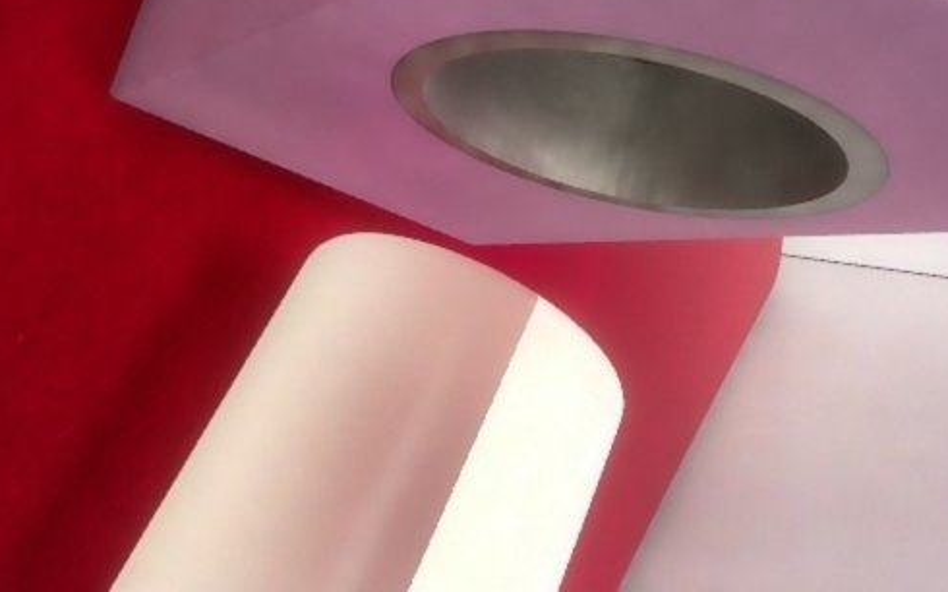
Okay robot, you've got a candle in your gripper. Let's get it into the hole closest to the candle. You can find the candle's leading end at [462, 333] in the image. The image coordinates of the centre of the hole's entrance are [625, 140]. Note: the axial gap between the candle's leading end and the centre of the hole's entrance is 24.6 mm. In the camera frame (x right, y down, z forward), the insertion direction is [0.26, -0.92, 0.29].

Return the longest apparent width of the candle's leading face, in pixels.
345
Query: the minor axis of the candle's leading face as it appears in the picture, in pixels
134
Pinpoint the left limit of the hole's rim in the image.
[422, 94]
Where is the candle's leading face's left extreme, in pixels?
[311, 265]
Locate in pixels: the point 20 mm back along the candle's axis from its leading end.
[400, 462]
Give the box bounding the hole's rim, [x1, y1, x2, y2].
[423, 48, 847, 209]
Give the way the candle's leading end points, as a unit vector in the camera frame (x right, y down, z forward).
[0.43, -0.74, 0.51]
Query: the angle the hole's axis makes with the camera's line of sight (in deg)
71
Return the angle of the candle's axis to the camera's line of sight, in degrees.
68
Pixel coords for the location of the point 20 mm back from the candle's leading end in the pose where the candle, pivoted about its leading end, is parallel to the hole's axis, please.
[426, 478]
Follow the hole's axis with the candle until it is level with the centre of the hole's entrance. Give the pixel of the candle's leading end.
[503, 170]
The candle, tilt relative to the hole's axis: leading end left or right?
Right
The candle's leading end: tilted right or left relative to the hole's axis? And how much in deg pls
10 degrees right
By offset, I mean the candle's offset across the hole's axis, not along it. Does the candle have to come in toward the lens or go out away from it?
in
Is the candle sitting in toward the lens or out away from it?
out
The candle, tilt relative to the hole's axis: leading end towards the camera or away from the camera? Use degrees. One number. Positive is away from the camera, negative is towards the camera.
16
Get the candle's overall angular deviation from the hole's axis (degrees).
19
